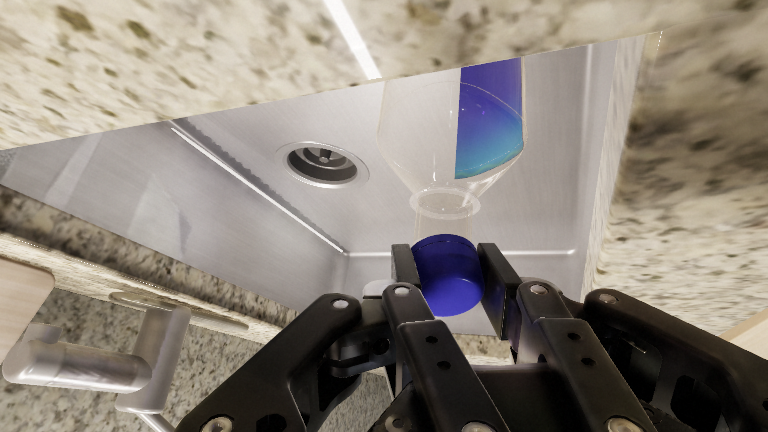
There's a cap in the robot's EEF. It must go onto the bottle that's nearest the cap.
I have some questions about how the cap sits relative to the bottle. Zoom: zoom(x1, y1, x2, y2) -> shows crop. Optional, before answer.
zoom(380, 200, 520, 340)
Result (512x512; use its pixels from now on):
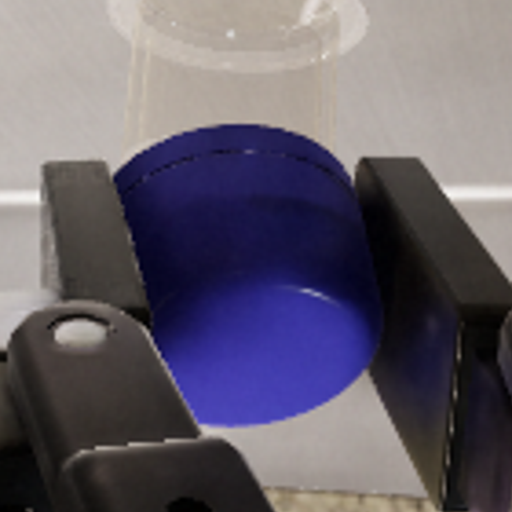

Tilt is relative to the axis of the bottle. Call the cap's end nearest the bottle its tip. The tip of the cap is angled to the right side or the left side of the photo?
It is angled to the left side.

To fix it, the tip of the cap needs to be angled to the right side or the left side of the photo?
It needs to be angled to the right side.

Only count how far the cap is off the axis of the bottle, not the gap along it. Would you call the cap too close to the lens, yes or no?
Yes

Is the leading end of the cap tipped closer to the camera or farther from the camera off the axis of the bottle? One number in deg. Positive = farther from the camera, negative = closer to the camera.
23

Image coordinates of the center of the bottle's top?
(225, 173)

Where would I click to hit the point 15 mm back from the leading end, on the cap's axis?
(242, 322)

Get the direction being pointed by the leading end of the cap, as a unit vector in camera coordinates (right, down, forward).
[-0.04, -0.67, 0.74]

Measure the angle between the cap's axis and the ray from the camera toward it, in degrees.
49°

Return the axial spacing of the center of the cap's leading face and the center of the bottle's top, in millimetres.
7.8 mm

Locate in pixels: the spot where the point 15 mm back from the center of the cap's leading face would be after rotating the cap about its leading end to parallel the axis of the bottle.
(213, 347)

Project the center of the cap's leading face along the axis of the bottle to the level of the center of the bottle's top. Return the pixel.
(227, 152)
